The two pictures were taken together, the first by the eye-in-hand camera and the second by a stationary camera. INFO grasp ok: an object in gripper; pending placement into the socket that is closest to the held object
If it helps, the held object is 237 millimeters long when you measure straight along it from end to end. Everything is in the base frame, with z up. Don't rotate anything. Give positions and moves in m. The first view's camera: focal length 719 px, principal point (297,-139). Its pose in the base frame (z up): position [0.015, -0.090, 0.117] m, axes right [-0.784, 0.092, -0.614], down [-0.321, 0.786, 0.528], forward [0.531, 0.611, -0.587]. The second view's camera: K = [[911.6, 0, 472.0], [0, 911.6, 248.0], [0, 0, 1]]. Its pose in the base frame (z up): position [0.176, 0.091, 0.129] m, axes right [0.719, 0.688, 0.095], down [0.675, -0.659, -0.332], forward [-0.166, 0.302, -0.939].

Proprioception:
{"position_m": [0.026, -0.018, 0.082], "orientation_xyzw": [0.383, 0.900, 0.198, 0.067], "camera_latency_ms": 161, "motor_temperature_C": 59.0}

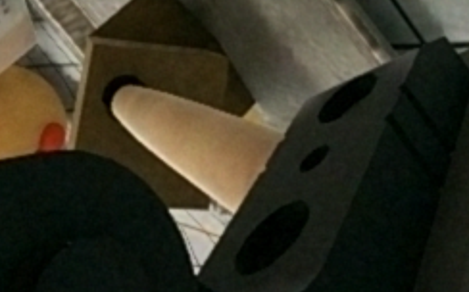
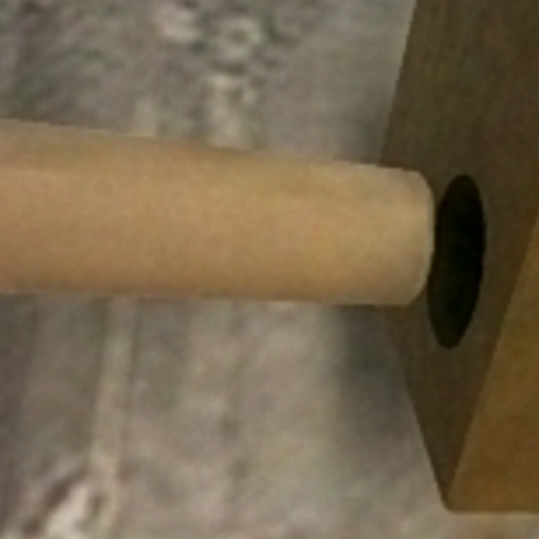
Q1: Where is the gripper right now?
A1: [0.026, -0.018, 0.082]

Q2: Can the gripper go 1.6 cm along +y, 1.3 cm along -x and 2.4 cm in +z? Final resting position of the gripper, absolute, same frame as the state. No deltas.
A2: [0.013, -0.002, 0.106]

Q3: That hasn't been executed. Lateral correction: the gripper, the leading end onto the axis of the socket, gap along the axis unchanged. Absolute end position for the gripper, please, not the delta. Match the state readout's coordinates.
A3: [0.027, -0.019, 0.082]
